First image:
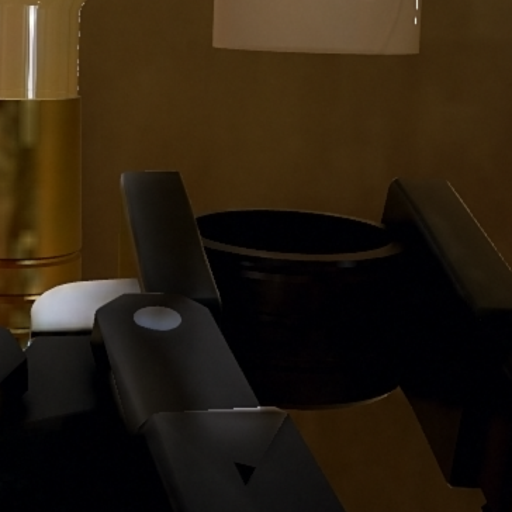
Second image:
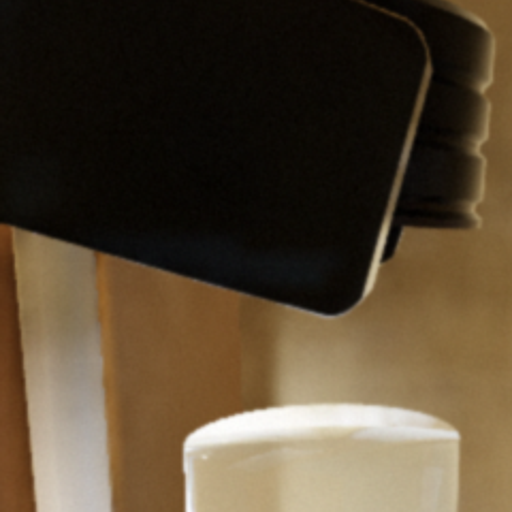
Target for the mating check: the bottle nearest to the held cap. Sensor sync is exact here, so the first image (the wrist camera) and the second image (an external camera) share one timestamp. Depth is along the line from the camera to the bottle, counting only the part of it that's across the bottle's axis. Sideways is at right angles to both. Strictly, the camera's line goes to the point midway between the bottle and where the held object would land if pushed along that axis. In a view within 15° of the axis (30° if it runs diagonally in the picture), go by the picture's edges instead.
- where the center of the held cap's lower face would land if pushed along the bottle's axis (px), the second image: (315,444)
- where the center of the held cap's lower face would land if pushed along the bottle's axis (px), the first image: (297,49)
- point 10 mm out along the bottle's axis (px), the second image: (330,339)
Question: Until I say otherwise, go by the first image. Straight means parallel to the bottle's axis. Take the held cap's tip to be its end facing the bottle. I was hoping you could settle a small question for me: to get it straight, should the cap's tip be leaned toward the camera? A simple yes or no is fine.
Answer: No
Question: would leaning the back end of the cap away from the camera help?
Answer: no
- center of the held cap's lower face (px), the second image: (313,209)
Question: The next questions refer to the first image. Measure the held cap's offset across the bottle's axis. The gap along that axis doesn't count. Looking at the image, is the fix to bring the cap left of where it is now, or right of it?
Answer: The fix is to bring it right.
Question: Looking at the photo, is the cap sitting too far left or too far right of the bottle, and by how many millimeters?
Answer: Too far left, 2 mm
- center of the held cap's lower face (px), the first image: (289,230)
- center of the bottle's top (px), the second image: (330,437)
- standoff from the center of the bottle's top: 22 mm
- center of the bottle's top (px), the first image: (314,49)
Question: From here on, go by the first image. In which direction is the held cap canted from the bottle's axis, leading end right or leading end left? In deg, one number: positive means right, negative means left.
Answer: 0.7
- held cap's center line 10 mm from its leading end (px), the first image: (285,308)
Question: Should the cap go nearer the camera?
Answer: No
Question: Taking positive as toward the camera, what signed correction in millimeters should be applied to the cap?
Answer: -2 mm
